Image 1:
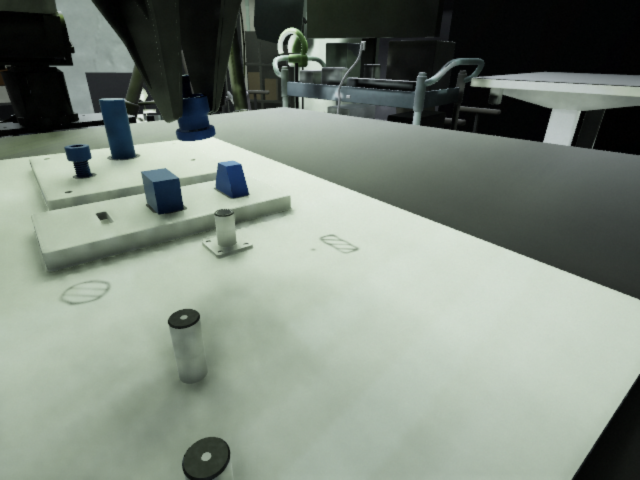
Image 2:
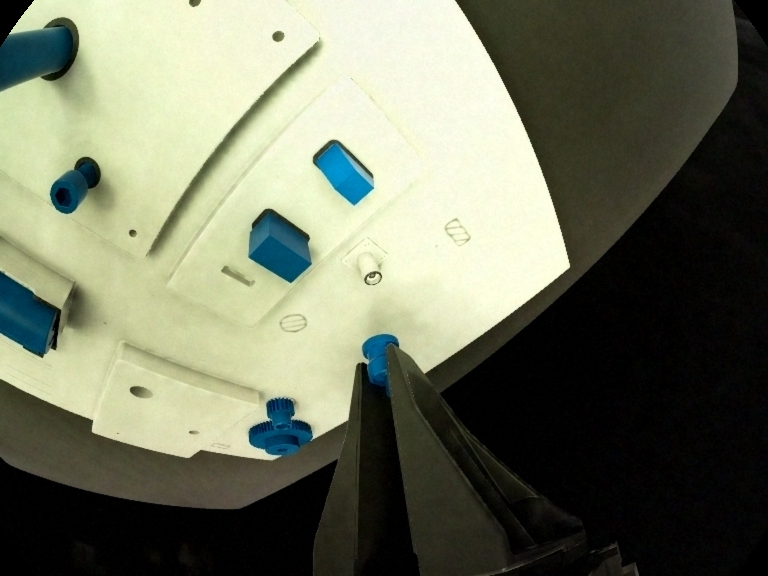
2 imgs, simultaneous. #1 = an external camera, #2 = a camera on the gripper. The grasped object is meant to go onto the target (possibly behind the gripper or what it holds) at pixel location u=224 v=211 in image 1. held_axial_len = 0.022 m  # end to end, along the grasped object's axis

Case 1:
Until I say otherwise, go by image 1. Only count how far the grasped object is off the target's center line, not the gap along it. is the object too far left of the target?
yes
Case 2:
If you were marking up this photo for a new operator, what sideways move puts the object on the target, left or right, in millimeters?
Right, 7.4 mm
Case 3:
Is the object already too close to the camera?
Yes
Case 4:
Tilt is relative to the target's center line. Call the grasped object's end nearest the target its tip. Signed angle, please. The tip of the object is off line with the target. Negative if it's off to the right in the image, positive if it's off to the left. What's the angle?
-5.2°
